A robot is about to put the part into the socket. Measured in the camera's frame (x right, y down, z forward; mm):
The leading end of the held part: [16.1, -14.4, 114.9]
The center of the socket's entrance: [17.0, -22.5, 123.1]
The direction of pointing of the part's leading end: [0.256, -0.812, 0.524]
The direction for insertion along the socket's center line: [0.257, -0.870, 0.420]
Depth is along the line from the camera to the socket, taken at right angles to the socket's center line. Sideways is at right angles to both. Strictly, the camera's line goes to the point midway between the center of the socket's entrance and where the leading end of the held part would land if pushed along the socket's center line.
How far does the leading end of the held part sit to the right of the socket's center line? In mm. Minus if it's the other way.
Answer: +1.9

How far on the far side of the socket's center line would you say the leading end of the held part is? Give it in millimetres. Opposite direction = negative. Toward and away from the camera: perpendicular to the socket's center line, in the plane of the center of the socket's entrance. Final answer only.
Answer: -3.9

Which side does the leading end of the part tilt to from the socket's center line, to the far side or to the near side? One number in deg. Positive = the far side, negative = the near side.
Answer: +7
